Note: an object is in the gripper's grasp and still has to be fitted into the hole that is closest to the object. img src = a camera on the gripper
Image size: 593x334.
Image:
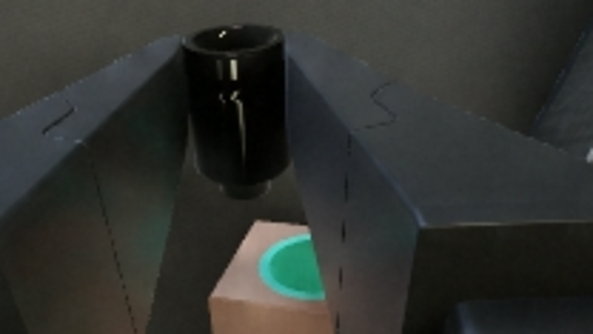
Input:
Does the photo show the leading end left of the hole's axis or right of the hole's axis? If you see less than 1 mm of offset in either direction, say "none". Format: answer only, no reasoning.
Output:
Left
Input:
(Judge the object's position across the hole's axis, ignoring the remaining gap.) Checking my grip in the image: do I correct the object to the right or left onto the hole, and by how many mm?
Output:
Right, 12 mm
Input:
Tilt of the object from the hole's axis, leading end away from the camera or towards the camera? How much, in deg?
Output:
Away, 1 deg
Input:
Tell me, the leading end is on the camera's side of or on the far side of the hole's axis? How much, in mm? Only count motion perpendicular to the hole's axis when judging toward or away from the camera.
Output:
Far side, 1 mm
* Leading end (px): (245, 189)
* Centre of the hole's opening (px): (315, 264)
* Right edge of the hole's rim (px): (362, 261)
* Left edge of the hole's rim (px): (268, 267)
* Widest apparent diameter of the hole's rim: 94 px
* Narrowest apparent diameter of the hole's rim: 54 px
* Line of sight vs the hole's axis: 56 deg
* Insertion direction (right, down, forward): [0.07, 0.91, 0.40]
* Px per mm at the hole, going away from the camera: 2.9
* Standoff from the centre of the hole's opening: 17 mm
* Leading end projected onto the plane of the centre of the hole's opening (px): (252, 264)
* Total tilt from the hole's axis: 1 deg
